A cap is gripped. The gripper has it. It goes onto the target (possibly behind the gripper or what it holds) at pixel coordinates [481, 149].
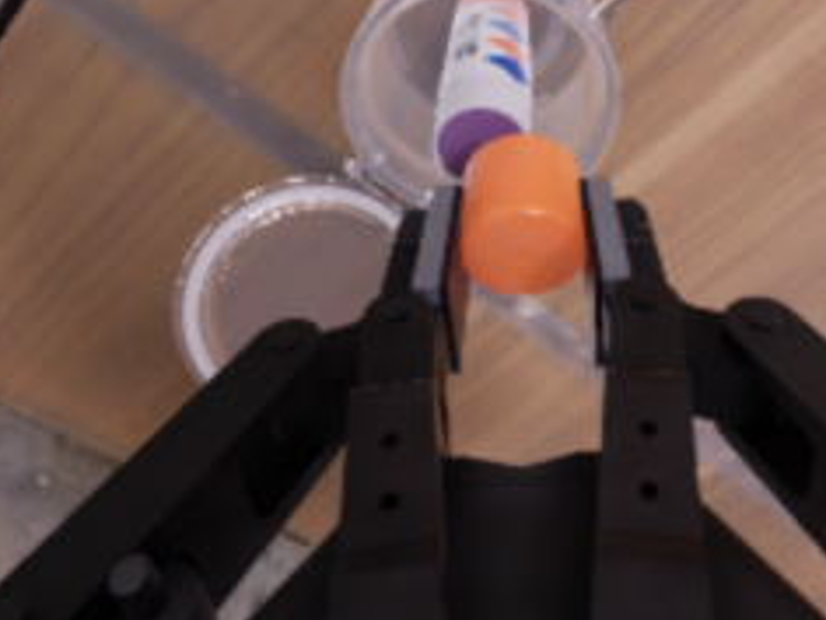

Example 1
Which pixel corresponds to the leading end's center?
(522, 179)
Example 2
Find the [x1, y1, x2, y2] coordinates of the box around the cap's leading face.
[464, 133, 579, 220]
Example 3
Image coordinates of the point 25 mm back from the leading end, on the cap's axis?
(523, 257)
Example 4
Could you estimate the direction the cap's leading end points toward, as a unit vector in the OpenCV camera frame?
[-0.01, -0.62, 0.78]
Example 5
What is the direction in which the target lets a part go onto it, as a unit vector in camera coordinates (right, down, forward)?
[-0.01, -0.50, 0.87]
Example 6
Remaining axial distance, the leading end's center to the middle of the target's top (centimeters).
1.39 cm
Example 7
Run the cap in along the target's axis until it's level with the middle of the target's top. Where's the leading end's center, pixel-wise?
(521, 150)
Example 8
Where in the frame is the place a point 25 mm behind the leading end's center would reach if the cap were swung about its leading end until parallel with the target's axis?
(523, 243)
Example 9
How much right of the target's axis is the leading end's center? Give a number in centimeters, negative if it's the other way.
1.01
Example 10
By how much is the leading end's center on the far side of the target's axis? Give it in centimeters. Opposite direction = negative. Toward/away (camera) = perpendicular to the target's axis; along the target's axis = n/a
0.00
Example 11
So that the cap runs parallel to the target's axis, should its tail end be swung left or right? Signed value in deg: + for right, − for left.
-1
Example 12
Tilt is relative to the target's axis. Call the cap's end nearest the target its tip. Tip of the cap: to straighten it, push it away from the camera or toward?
Away
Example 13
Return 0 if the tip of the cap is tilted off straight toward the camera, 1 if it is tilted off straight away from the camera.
0
